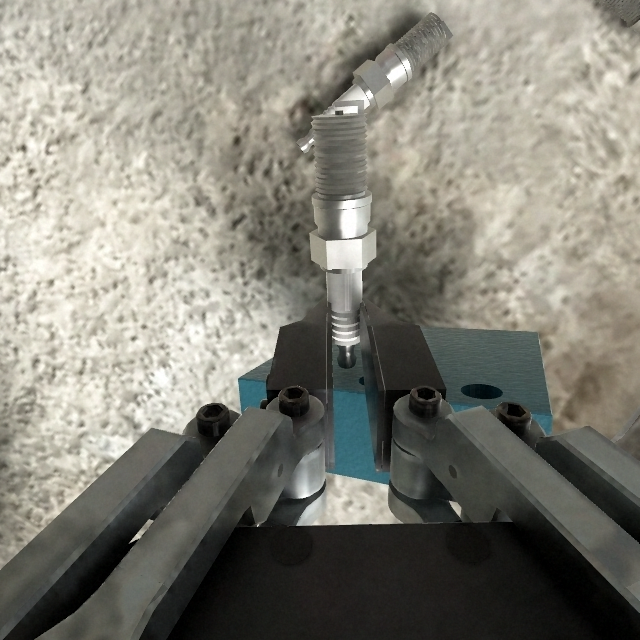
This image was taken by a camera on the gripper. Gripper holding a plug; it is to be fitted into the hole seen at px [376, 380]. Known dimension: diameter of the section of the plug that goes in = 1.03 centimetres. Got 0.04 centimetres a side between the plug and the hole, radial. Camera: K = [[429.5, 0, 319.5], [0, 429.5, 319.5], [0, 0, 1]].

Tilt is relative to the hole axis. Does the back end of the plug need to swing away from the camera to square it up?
Yes
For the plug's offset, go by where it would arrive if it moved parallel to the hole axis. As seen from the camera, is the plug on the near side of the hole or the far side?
far
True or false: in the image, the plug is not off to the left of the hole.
False
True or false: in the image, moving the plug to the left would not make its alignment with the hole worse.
False
